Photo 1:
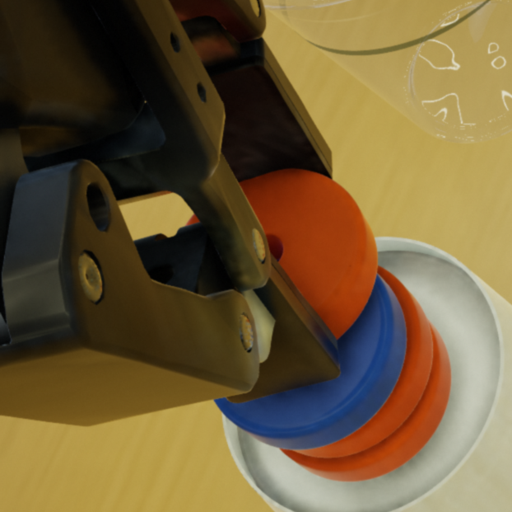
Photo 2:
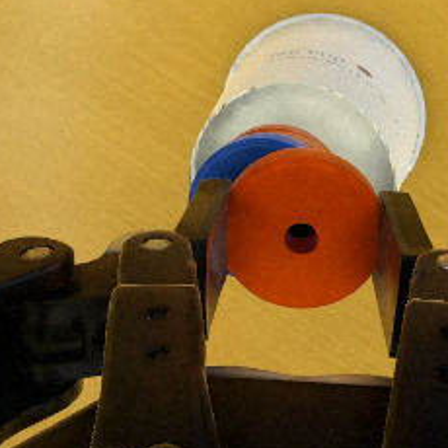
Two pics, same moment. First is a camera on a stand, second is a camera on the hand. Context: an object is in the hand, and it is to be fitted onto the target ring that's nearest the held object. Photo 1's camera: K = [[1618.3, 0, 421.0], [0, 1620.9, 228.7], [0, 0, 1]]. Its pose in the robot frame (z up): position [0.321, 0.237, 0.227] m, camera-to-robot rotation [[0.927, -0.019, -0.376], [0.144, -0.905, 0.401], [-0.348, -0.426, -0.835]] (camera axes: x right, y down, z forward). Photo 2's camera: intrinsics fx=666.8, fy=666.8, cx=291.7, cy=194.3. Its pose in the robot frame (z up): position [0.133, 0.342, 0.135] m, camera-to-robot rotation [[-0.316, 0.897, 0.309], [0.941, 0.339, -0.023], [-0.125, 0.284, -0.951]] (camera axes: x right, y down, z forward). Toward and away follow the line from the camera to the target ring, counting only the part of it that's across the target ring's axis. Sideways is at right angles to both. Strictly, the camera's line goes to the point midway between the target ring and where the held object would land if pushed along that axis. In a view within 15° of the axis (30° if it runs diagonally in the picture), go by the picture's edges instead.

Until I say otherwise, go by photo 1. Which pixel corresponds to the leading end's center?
[282, 280]
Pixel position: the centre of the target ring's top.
[292, 334]
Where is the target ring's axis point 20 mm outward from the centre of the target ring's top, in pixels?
[243, 290]
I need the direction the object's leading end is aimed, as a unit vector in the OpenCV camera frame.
[0.28, 0.53, 0.80]
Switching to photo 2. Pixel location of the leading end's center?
[302, 221]
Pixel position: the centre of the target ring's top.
[261, 215]
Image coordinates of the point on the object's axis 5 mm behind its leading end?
[301, 230]
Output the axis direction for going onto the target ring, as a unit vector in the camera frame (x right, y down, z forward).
[0.13, -0.28, 0.95]
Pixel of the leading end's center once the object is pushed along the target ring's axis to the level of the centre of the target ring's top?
[303, 218]
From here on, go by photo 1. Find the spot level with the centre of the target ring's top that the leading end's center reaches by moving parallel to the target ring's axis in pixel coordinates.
[287, 285]
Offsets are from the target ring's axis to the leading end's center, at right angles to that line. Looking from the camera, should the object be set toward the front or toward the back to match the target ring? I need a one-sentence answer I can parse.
It should be set toward the front.
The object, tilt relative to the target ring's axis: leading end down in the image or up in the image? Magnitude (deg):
7° down
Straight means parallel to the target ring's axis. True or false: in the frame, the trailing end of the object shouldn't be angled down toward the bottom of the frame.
False
